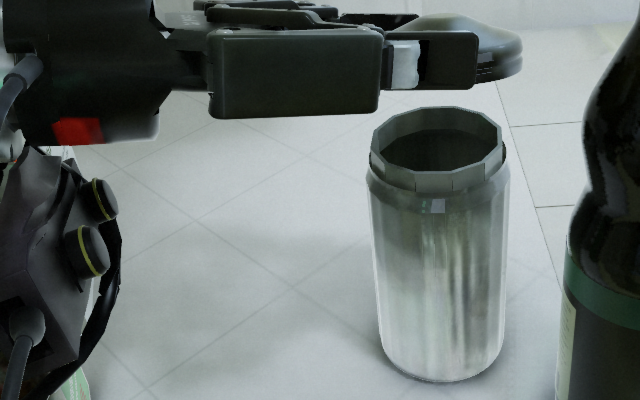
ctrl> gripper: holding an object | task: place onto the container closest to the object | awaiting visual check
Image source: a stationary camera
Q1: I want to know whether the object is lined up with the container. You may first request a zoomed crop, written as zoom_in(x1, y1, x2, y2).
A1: zoom_in(310, 0, 560, 250)
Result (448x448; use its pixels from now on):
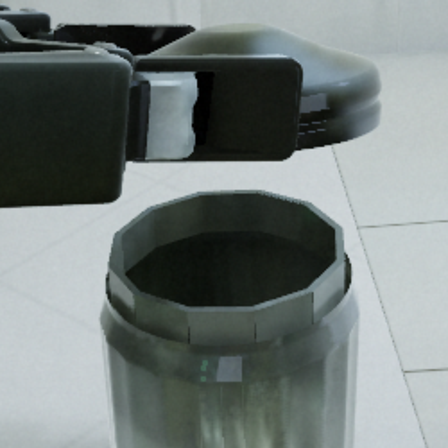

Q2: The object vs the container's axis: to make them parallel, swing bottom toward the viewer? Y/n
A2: No

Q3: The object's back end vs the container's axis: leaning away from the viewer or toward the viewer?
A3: Away

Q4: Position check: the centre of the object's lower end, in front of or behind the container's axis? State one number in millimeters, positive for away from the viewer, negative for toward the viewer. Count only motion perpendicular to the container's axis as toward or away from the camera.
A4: -1.3
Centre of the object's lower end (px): (235, 124)
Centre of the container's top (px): (225, 245)
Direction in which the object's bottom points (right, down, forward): [0.07, 0.93, 0.36]
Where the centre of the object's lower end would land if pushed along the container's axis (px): (238, 247)
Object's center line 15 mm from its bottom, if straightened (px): (234, 66)
